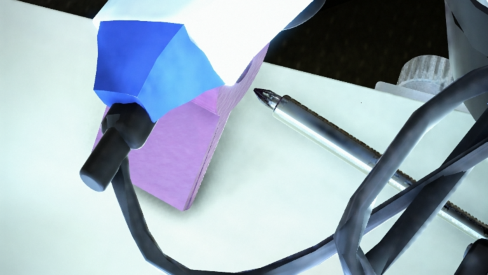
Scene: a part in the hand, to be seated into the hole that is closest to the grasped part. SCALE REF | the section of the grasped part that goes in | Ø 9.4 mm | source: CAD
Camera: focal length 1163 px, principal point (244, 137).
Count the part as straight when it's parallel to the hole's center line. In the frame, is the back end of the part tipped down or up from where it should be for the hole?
down
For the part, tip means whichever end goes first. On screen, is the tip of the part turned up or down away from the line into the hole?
up
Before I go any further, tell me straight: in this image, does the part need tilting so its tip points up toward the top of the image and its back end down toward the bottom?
No
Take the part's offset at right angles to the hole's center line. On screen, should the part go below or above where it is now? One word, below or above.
above
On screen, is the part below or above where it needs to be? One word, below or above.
below
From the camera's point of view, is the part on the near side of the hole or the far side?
The far side.
